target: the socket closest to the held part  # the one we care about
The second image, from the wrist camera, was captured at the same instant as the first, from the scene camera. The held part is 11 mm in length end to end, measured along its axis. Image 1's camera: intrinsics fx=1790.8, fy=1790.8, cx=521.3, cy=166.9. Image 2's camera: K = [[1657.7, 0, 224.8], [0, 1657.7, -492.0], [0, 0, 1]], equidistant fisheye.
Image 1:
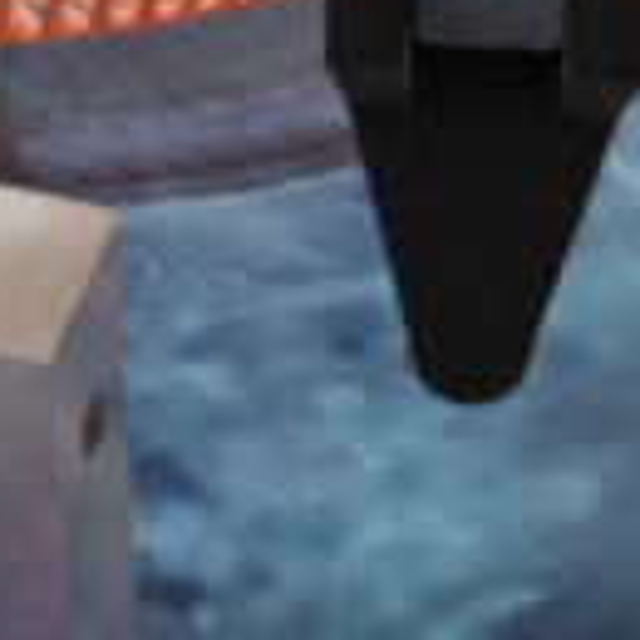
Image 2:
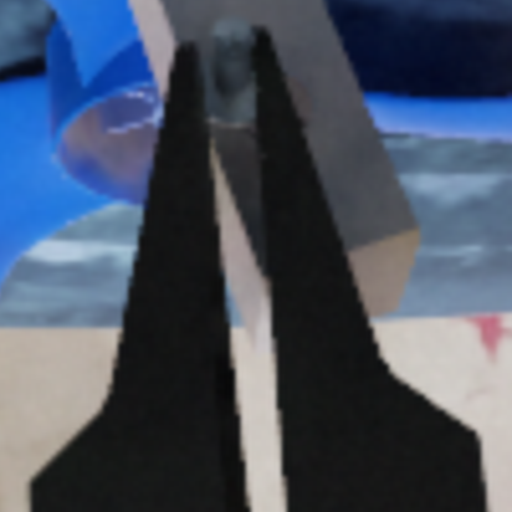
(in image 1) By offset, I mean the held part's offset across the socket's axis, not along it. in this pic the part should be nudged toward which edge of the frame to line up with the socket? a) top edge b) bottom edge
b
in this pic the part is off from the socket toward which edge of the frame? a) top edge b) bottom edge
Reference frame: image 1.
a
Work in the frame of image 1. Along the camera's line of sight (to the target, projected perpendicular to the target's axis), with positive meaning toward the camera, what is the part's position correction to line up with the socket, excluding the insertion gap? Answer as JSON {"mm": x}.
{"mm": -2}
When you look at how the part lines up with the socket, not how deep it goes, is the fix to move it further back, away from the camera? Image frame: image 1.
Yes
